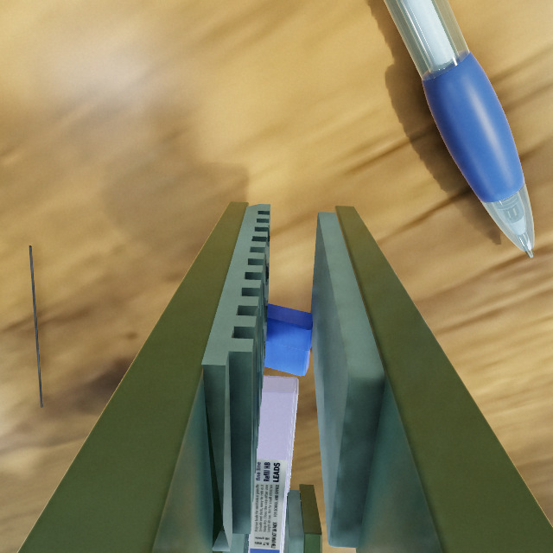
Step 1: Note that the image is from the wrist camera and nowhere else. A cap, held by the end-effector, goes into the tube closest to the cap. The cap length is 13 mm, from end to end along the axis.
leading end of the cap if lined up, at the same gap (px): (273, 363)
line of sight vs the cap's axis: 46 degrees
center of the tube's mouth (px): (272, 384)
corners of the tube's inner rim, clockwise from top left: (250, 376), (295, 378), (295, 392), (248, 389)
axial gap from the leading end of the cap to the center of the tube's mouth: 5.7 mm
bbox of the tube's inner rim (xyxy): [248, 376, 295, 392]
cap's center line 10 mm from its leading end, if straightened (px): (286, 326)
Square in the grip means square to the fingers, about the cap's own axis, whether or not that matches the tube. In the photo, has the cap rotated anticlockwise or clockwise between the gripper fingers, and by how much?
It has rotated 18° clockwise between the fingers.
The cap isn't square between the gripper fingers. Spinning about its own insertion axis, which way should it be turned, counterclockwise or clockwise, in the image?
counterclockwise
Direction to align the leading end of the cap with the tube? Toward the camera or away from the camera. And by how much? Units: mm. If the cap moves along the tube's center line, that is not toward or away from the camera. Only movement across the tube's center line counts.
away, 0.5 mm
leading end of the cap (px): (284, 366)
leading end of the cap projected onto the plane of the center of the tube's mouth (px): (283, 386)
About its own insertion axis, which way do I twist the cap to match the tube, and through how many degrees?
Counterclockwise, through 17 degrees.
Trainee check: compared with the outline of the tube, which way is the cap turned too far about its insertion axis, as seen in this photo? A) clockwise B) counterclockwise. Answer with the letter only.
A
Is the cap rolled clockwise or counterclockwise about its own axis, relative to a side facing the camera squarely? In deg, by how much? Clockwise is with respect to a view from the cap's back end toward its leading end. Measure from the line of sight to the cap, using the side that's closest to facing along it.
clockwise, 17 degrees
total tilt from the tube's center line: 1 degree
